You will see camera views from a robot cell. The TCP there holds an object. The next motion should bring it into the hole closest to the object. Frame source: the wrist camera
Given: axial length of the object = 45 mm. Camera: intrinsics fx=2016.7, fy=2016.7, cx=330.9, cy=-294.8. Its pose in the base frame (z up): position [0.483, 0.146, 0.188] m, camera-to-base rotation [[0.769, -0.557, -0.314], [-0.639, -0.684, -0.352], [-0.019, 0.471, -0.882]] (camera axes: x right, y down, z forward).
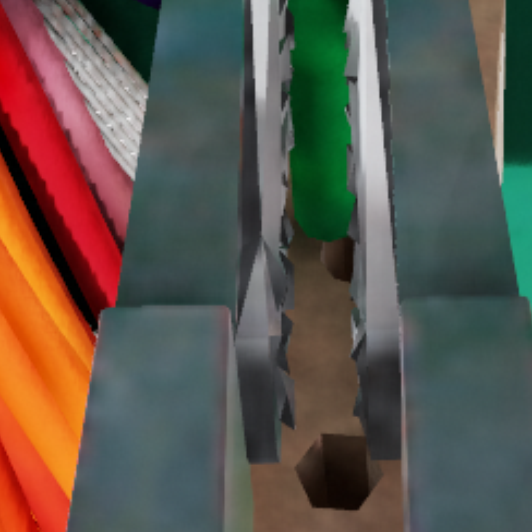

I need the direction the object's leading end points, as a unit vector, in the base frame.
[-0.60, -0.76, -0.26]
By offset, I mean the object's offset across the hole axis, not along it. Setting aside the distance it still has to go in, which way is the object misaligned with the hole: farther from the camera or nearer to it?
Farther
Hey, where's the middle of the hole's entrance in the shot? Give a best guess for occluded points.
(363, 246)
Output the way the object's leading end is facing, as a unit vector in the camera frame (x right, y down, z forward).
[0.03, 0.73, 0.68]
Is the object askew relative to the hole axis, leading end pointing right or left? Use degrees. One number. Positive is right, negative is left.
-1
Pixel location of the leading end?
(332, 217)
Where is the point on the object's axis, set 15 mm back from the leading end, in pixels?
(326, 112)
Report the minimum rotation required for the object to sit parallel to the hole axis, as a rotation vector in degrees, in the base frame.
[0, 0, 1]
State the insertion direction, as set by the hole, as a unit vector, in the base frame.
[-0.59, -0.77, -0.25]
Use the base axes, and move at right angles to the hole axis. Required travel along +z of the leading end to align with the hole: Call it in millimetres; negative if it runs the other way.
2.1
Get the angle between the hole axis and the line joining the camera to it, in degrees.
32
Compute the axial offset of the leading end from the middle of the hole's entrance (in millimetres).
1.1
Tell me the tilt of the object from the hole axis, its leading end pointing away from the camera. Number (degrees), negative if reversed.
0
